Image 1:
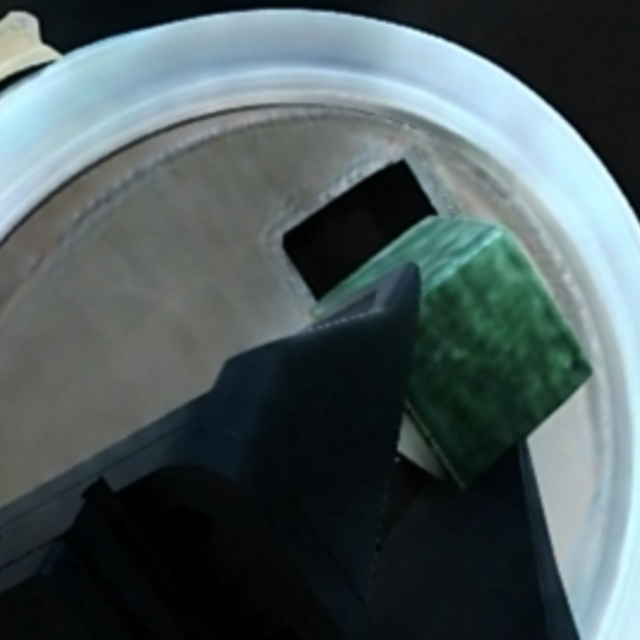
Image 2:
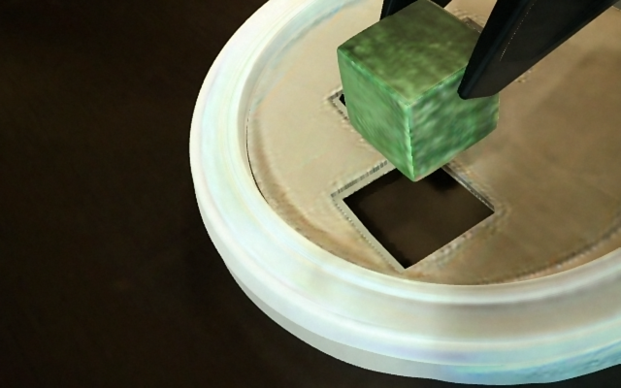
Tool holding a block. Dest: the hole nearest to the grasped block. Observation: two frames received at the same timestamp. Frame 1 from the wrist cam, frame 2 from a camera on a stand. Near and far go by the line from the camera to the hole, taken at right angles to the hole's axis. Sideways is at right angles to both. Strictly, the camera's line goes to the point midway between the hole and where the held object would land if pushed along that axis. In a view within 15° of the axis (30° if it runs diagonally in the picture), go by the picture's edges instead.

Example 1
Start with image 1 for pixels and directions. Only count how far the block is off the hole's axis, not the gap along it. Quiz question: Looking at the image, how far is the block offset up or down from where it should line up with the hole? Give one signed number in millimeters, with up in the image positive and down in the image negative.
-10 mm

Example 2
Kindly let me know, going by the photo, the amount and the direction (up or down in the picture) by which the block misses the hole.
Down, 10 mm

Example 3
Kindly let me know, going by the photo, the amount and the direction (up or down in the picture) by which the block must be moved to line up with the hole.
Up, 10 mm

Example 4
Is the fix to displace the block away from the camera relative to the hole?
Yes
